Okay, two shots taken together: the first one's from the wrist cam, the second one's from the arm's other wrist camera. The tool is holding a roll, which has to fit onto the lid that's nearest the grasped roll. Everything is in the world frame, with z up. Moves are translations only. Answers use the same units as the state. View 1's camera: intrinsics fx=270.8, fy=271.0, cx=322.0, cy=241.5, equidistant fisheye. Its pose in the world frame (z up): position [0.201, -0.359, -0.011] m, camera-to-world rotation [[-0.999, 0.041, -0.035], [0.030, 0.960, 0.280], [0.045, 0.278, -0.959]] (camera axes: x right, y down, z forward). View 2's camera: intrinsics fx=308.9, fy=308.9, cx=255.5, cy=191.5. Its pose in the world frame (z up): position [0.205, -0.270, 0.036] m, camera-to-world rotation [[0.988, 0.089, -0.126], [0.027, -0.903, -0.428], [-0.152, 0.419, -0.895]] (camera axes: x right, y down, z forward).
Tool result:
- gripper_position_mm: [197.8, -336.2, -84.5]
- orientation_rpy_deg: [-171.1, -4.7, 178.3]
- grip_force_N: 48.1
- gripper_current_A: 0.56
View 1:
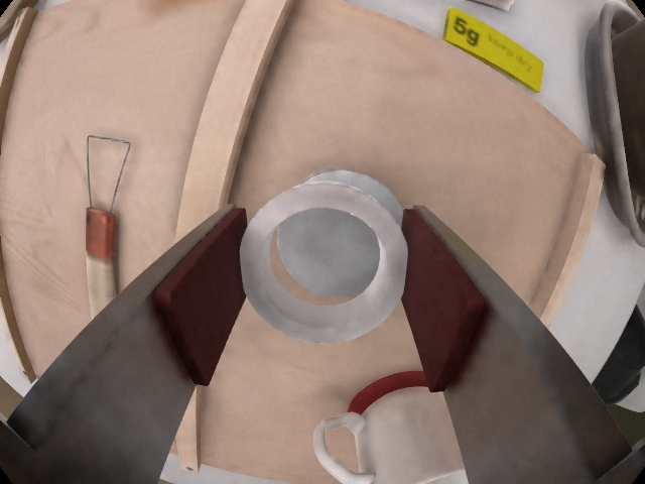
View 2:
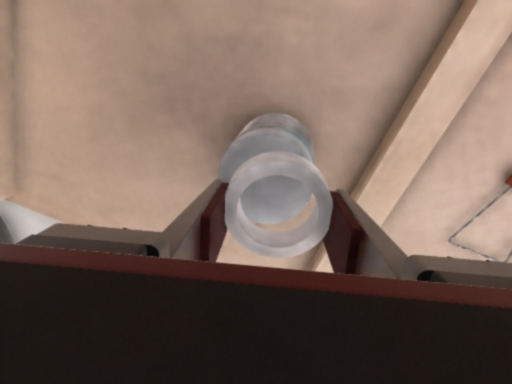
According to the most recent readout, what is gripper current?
0.56 A

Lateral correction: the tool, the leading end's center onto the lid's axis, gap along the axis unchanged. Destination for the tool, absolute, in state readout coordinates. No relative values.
[189.7, -336.3, -84.5]

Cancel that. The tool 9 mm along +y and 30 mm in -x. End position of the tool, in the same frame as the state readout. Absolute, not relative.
[167.8, -327.2, -84.5]
